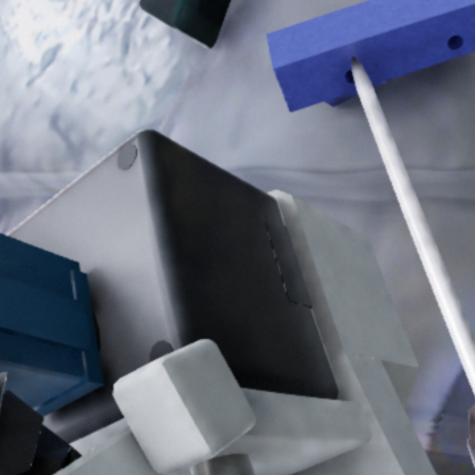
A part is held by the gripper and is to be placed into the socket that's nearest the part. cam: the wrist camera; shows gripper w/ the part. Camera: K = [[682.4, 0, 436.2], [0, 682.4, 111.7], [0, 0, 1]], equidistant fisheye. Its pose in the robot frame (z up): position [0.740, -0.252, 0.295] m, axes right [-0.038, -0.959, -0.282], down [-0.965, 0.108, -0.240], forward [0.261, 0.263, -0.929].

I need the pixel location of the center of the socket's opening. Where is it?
[353, 75]
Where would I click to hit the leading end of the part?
[353, 57]
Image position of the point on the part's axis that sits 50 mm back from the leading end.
[390, 153]
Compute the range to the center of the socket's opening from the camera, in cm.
26.6 cm
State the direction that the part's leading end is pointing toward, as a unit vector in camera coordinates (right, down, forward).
[-0.33, -0.69, 0.65]
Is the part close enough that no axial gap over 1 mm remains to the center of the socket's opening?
Yes
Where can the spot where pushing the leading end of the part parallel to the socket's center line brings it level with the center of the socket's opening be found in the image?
[352, 56]
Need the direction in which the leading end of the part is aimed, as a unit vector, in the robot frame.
[0.84, 0.41, -0.34]
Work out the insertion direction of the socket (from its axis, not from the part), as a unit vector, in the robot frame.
[0.77, 0.42, -0.48]
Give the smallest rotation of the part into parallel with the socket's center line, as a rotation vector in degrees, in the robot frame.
[-3, 8, 2]
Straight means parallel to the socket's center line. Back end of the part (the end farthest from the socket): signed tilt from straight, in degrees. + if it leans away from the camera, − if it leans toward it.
9°
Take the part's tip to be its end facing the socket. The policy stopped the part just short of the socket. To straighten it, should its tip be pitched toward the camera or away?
Its tip should be pitched away from the camera.
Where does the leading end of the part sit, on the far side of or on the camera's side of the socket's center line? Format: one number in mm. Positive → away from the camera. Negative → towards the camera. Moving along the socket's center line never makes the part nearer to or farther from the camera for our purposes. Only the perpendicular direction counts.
-8.6
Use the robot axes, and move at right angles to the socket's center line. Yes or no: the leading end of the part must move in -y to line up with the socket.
No
